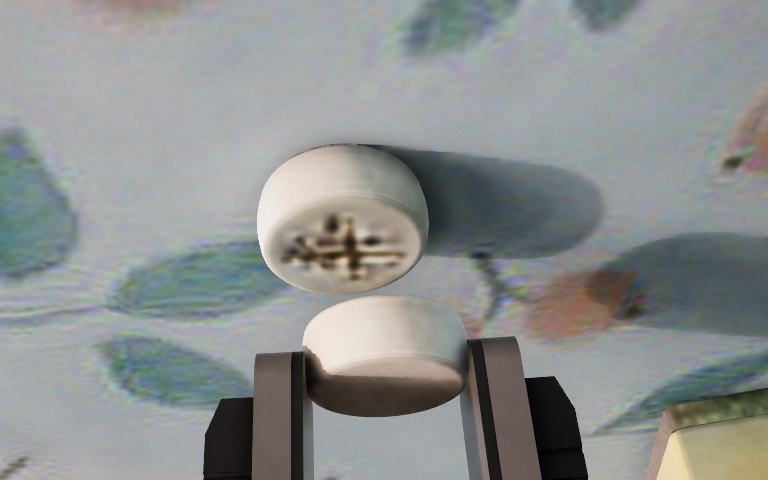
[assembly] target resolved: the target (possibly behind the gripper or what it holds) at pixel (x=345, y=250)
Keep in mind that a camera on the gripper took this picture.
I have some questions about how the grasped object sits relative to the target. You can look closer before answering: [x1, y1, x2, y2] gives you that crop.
[240, 110, 600, 470]
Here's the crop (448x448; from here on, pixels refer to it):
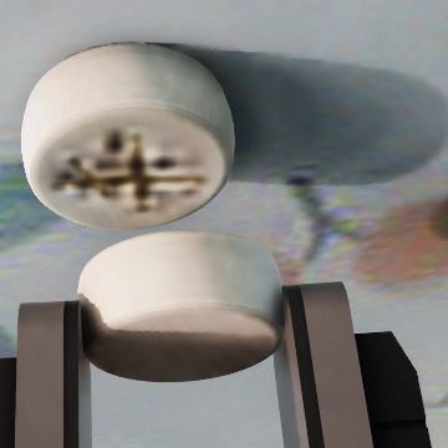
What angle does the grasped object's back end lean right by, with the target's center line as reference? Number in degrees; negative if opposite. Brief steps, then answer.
Leading end at [178, 270]
10 mm back along its center line: [184, 348]
If it were straight, that would be at [185, 344]
The difference has a component of 1.2 px left
At about 8.64 px/mm, that's 1.2 / 8.64 = 0.1 mm
Its back end leans asin(0.1 / 10) = 1° that way, so its leading end points right
Final answer: -1
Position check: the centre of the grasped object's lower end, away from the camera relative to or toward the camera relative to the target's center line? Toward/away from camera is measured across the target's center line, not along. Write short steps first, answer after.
Leading end at [178, 270], target at [130, 175]
Gap along the axis ≈ 5.3 mm
Pushed straight on, it lands at [174, 234]
Its miss has a component of 63.2 px away from the camera
Scale that way ≈ 4.91 px/mm
Offset = 63.2 / 4.91 = 12.9 mm
Final answer: away
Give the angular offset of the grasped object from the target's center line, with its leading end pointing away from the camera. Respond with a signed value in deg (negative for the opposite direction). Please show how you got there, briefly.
If it were straight, the grasped object would be seen about 58° from end-on
It's seen about 65° from end-on
Its back end leans 65 - 58 = 7° away from the camera, so its leading end points toward the camera
Final answer: -7
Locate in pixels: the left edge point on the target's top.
[26, 184]
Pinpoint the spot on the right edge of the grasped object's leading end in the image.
[277, 263]
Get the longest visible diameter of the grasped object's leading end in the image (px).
199 px
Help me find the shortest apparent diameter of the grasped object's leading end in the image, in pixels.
85 px
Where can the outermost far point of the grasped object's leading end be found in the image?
[180, 310]
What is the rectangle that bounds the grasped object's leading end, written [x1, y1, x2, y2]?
[78, 224, 277, 311]
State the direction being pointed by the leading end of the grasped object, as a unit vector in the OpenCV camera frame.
[-0.07, -0.86, 0.51]
